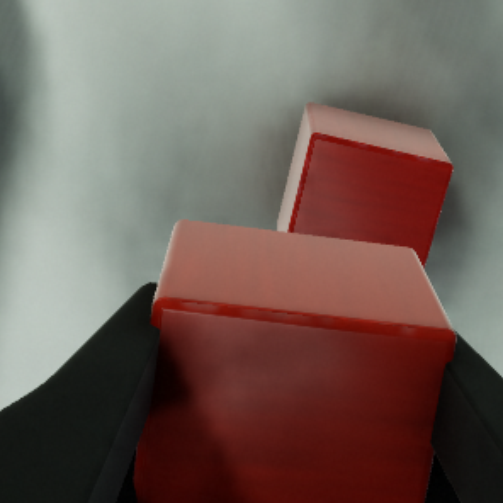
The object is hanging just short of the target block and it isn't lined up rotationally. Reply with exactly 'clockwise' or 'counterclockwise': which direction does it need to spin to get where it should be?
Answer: clockwise
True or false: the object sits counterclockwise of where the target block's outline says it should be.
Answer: True.
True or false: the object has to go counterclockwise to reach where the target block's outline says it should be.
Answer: False.
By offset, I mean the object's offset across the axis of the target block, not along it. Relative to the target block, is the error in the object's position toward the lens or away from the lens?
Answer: Toward the lens
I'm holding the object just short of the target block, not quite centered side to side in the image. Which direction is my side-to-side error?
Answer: Leftward.
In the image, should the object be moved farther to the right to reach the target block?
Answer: Yes
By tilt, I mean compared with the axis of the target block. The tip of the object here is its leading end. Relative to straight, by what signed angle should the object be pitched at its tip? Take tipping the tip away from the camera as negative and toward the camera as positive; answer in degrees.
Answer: +3°
